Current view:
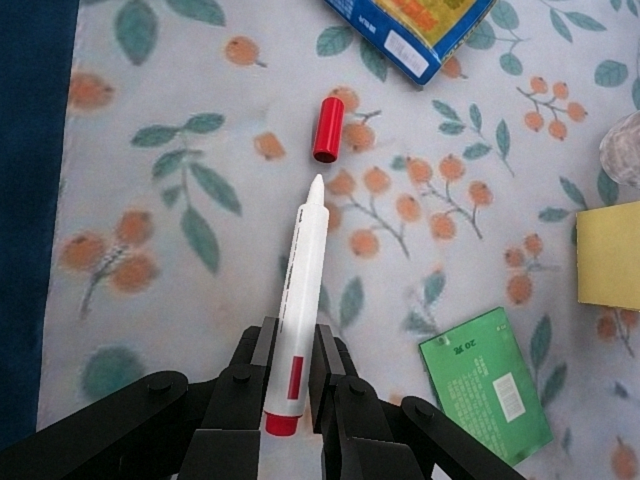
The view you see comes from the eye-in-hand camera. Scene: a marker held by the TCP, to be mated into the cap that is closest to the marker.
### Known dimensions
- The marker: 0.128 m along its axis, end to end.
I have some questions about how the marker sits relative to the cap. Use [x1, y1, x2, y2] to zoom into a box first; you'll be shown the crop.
[270, 140, 370, 240]
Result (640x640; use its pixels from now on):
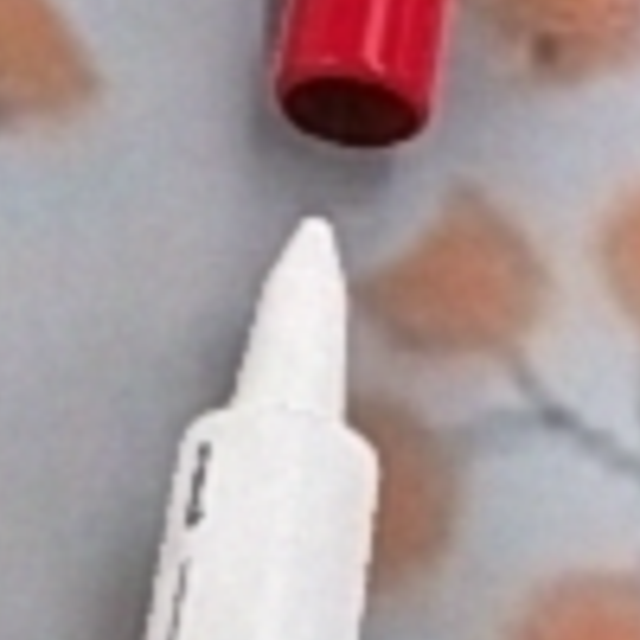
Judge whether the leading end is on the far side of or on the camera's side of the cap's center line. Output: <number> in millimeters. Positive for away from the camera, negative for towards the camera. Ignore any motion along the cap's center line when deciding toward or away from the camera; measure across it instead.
-2
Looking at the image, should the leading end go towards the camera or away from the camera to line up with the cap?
Away
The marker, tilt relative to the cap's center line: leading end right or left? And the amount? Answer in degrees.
0 degrees
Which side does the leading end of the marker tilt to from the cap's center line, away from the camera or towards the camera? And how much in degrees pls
Away, 15 degrees
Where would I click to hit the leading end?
(315, 227)
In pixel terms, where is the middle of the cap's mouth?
(350, 113)
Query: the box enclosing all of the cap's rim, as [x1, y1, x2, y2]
[282, 76, 418, 147]
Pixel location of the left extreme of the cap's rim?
(282, 101)
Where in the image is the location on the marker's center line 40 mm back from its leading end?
(259, 596)
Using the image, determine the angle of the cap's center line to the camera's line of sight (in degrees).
62 degrees
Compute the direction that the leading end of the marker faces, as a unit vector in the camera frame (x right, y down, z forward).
[0.12, -0.91, 0.40]
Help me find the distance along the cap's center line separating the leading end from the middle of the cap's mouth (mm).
13 mm
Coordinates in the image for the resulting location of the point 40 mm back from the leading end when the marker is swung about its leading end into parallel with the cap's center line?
(251, 629)
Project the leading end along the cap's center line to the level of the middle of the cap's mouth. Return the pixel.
(336, 99)
